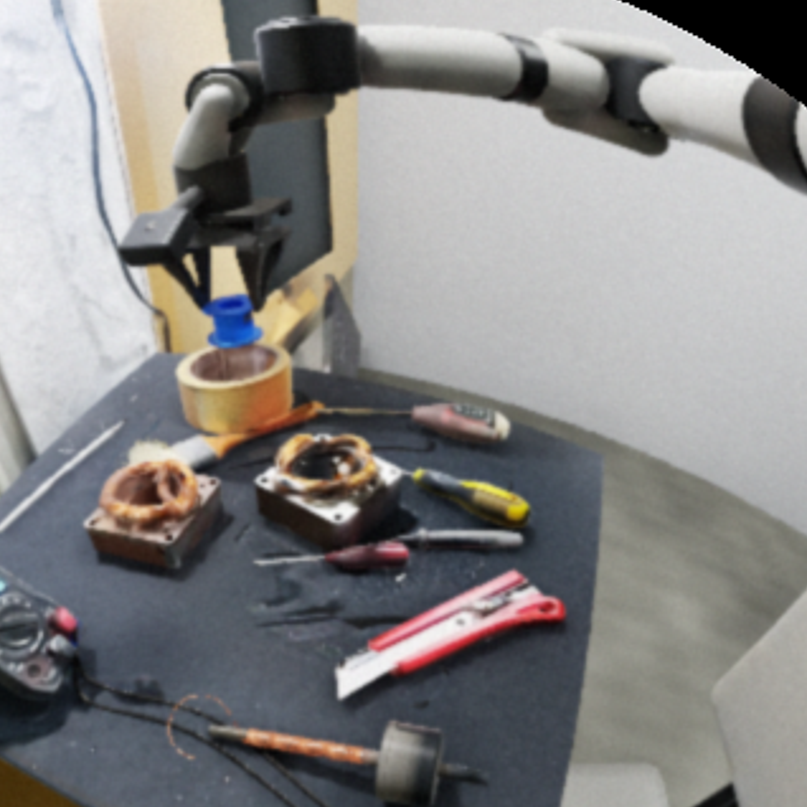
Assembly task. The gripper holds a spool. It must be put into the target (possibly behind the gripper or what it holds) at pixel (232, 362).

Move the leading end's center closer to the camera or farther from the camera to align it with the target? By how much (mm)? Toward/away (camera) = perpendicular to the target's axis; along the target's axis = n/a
Unclear from this view: probably between 15.0 mm closer and 9.0 mm farther. I'd look again from closer, or from another side.
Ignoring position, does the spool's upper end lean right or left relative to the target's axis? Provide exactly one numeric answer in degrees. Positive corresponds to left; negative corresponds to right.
1
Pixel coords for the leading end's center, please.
(235, 336)
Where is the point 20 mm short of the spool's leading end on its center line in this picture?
(232, 317)
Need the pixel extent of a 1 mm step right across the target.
1.1
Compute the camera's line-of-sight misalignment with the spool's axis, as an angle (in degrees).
65
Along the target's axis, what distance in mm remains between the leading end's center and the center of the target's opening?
Unclear from this far: roughly 0 to 52 mm. A closer look would help.
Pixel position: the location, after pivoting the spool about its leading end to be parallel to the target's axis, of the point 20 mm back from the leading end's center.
(233, 317)
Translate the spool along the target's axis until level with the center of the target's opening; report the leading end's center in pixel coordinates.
(238, 361)
